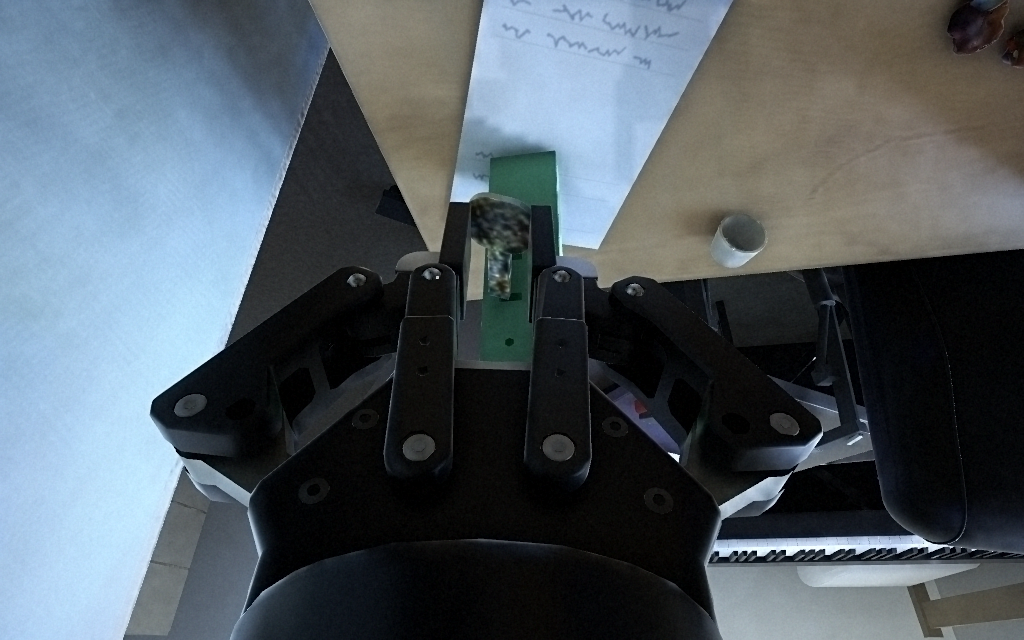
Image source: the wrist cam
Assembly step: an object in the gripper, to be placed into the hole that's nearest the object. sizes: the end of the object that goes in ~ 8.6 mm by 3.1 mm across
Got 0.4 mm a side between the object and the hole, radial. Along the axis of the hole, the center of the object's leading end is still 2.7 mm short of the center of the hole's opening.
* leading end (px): (499, 294)
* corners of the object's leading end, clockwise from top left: (490, 289), (510, 294), (508, 300), (488, 295)
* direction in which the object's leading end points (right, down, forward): [-0.03, 0.54, 0.84]
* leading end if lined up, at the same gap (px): (509, 293)
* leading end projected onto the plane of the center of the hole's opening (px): (500, 298)
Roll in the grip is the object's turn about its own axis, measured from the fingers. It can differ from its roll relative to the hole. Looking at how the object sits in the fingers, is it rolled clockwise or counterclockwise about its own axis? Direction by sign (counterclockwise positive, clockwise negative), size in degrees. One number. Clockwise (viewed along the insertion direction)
-14.5
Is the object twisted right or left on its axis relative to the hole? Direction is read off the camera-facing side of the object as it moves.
left
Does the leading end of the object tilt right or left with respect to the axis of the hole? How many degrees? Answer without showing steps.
left, 10.7°
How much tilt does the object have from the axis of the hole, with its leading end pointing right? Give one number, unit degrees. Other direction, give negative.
-10.7
